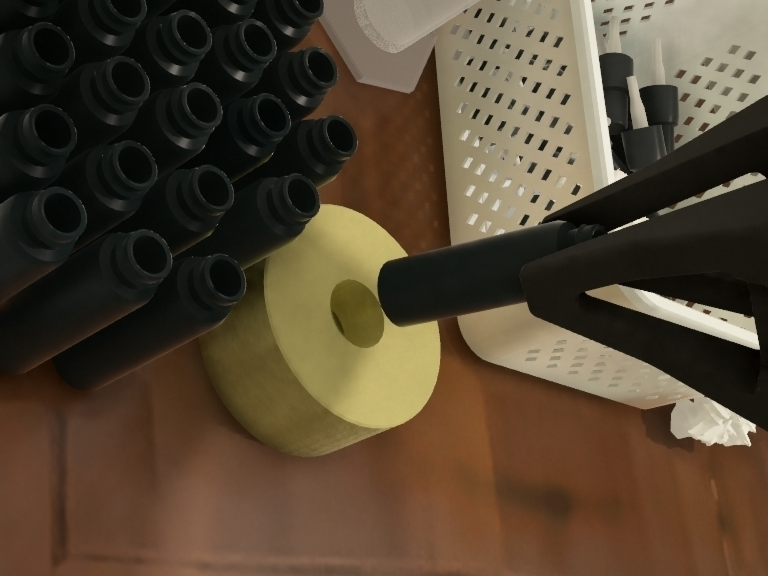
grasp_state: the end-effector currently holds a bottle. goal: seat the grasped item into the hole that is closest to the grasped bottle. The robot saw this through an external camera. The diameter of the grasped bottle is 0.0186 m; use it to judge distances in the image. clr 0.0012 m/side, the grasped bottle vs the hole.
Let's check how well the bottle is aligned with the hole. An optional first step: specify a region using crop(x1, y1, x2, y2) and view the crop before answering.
crop(200, 170, 600, 570)
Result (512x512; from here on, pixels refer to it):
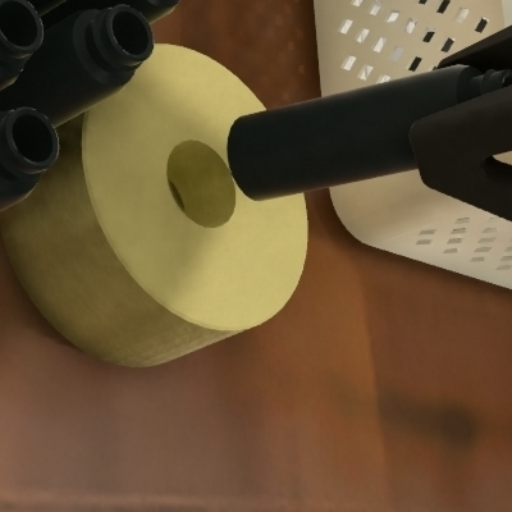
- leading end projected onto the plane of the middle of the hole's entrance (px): (170, 197)
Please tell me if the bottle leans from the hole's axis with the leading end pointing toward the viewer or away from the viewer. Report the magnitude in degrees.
6.1° toward
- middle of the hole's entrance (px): (201, 183)
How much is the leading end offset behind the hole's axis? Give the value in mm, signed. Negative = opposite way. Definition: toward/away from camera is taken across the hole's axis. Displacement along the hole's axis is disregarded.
-11
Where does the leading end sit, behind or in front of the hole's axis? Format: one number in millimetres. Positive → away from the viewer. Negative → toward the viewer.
-11
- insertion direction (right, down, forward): [-0.68, 0.34, 0.65]
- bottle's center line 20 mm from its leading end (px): (328, 141)
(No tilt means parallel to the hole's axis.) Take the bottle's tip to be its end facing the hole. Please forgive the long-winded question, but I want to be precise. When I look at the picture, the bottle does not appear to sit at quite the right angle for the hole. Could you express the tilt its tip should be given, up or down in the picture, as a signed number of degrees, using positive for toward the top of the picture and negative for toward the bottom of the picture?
-11.2°
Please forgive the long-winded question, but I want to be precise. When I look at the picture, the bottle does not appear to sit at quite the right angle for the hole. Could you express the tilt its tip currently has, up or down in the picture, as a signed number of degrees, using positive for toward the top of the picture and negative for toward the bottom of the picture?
+11.2°
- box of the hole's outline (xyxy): [166, 139, 235, 228]
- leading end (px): (250, 158)
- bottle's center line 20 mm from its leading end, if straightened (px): (316, 126)
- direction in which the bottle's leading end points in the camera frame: [-0.81, 0.18, 0.56]
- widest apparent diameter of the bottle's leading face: 88 px
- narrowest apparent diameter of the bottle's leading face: 48 px
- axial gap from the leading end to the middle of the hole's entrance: 26 mm
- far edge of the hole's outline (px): (229, 170)
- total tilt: 12.7°
